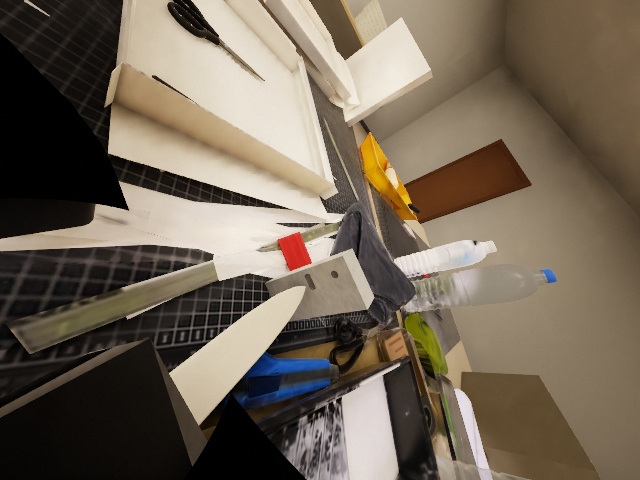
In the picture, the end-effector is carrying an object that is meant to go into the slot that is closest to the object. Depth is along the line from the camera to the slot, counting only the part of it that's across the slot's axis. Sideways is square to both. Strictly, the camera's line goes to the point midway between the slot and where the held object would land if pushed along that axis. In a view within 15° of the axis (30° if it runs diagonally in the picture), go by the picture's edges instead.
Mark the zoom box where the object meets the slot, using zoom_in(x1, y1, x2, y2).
zoom_in(250, 240, 350, 340)
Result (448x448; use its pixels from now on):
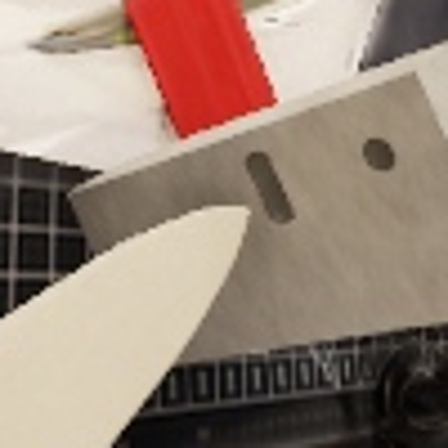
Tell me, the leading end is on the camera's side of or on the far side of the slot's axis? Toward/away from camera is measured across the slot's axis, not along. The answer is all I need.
far side
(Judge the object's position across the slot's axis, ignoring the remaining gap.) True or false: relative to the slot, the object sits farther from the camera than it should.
True
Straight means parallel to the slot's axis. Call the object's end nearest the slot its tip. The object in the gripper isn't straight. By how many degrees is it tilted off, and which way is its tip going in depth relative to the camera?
4.1°, tip away from the camera
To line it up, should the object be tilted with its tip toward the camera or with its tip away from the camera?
Tilt it 4.1° with its tip toward the camera.
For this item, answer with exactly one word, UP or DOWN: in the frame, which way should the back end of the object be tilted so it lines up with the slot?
UP
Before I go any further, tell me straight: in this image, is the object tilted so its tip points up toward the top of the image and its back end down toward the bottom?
Yes
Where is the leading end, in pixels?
(243, 210)
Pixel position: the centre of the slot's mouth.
(269, 187)
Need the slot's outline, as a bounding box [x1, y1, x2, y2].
[244, 151, 293, 223]
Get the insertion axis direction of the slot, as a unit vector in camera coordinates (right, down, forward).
[0.50, -0.24, 0.83]
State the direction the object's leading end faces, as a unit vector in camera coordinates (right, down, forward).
[0.42, -0.24, 0.87]
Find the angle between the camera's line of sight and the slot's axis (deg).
42.6°
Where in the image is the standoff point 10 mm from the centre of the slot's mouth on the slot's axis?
(240, 210)
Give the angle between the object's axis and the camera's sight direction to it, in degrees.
40.8°
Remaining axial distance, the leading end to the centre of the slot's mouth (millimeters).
4 mm
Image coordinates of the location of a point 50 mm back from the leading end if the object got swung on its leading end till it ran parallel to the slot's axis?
(53, 357)
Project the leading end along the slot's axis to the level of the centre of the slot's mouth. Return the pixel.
(255, 201)
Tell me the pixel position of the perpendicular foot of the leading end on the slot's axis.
(257, 196)
